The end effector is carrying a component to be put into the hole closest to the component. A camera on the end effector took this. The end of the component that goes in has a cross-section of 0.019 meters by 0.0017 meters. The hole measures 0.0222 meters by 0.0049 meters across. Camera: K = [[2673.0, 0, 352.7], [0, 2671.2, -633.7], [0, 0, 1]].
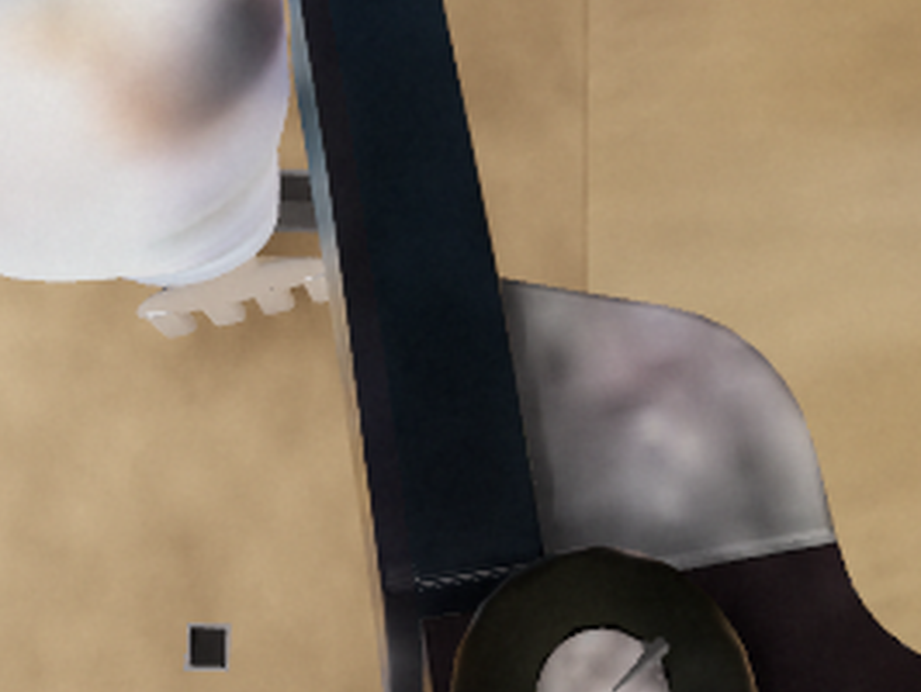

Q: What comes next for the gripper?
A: Swing the component's back end 14° toward the bottom of the picture, pivoting on its leading end. Roll it 14° clockwise, as seen from its back end. Move the component 3 mm left and 10 mm toward the top of the picture. Then guide it straight in.
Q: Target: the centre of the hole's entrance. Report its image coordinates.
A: [221, 198]
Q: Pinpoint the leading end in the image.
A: [254, 310]
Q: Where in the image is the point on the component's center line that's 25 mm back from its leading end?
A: [232, 279]
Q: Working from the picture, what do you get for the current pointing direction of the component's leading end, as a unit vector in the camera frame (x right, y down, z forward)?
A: [0.04, 0.43, 0.90]
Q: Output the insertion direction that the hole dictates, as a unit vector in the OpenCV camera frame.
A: [0.02, 0.19, 0.98]
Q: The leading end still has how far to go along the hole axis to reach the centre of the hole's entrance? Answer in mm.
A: Hard to tell when looking along the axis: roughly 0 to 19 mm. A side view would help.
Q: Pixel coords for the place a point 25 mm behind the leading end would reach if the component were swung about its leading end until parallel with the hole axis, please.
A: [237, 355]
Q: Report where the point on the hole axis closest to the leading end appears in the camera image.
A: [219, 202]
